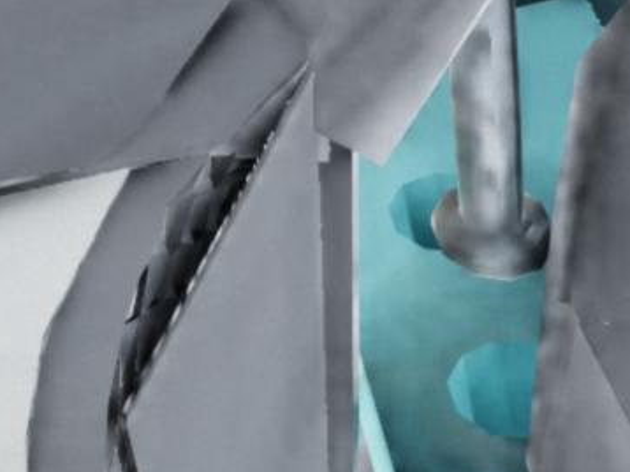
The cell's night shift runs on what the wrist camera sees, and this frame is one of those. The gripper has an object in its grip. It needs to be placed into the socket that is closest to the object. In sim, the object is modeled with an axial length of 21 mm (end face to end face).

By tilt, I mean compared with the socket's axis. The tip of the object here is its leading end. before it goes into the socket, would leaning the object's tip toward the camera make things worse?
no

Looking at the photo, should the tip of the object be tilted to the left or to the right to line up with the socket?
To the right.

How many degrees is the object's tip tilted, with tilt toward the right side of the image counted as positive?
-4°
